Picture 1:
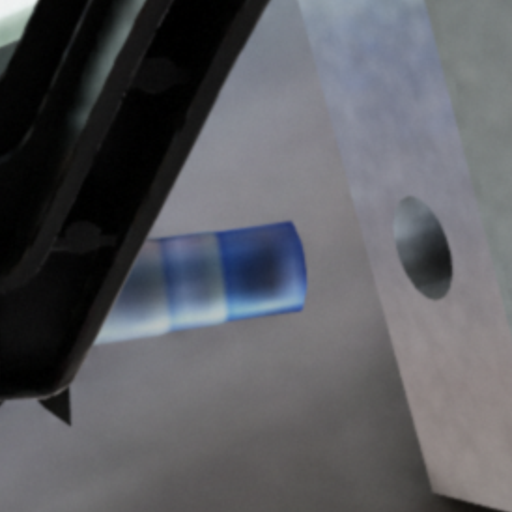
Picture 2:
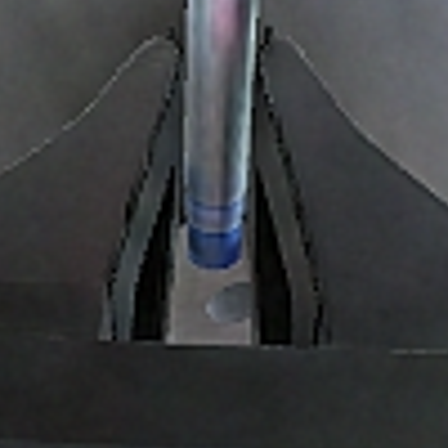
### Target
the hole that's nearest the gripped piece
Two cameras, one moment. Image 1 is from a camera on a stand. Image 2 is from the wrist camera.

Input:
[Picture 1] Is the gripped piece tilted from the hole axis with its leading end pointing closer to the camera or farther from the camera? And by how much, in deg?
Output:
Closer, 14 degrees
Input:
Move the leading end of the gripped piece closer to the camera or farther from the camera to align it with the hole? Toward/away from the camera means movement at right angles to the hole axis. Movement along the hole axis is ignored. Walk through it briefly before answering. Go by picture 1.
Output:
Picture 1: leading end at (302, 265), hole at (422, 248)
Picture 2: leading end at (213, 255), hole at (237, 302)
Let g be the gap along the axis, d the offset away from picture 1's camera, and s the offset downward in picture 1
s ≈ -2.0 mm
In picture 1 it looks 9.4 mm out along the axis: 0.9 g + 0.44 d = 9.4
In picture 2 it looks -0.8 mm across the axis (right is positive): 0.92 d - 0.39 s = -0.8
Solving: g = 11.3 mm, d = -1.7 mm
=> Farther
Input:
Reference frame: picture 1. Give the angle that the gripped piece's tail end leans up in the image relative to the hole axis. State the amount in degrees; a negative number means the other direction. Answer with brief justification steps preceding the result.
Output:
Leading end at (302, 265)
10 mm back along its center line: (182, 282)
If it were straight, that would be at (192, 303)
The difference has a component of 23.8 px up in the image
At about 11.96 px/mm, that's 23.8 / 11.96 = 2.0 mm
Its tail end leans asin(2.0 / 10) = 12° that way, so its leading end points down in the image
=> +12
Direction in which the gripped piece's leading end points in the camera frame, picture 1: [0.98, -0.13, -0.12]
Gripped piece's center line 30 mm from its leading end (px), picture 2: (219, 70)
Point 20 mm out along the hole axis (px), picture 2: (197, 196)
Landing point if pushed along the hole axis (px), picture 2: (236, 314)
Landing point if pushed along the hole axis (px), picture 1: (423, 222)
